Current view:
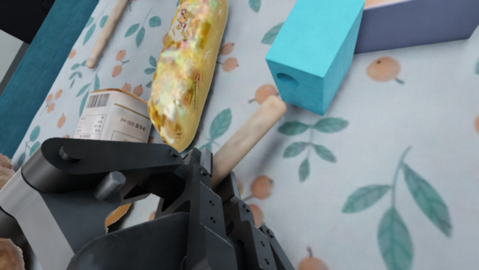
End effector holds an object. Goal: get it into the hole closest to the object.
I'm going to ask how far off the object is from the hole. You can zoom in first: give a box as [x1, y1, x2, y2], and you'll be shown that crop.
[210, 70, 340, 200]
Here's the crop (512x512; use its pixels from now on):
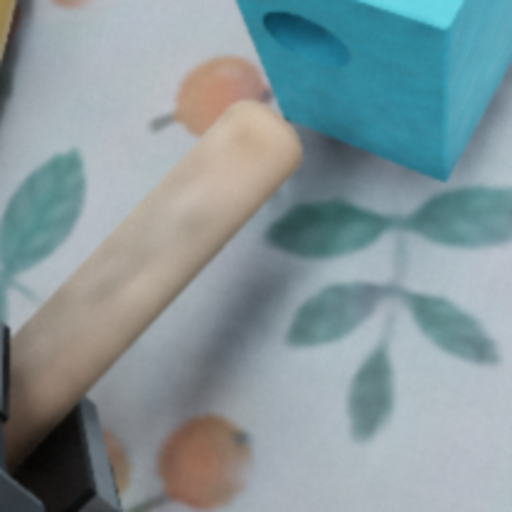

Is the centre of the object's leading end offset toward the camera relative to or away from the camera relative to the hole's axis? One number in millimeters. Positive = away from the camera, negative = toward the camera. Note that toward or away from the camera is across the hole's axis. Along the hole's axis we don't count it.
-4.4

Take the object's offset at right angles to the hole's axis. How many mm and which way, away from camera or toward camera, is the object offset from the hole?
4.4 mm toward the camera.

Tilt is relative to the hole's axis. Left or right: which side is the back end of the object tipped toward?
Left

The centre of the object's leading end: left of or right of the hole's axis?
Right

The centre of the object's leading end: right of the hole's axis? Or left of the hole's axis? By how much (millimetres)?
2.9 mm right

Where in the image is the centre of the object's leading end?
(280, 119)

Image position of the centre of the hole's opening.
(306, 40)

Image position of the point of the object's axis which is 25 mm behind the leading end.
(181, 224)

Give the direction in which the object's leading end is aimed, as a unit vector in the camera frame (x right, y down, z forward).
[0.69, -0.73, 0.05]

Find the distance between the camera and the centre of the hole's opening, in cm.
16.6 cm

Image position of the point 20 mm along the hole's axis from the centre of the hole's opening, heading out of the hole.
(252, 136)

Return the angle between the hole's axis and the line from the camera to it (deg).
69

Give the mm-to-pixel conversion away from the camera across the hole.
2.1

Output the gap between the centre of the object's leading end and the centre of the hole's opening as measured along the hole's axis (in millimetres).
16.2

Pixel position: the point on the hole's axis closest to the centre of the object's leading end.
(263, 118)

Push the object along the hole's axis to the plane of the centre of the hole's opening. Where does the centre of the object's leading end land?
(325, 39)

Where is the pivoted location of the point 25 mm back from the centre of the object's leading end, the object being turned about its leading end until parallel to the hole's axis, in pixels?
(211, 246)
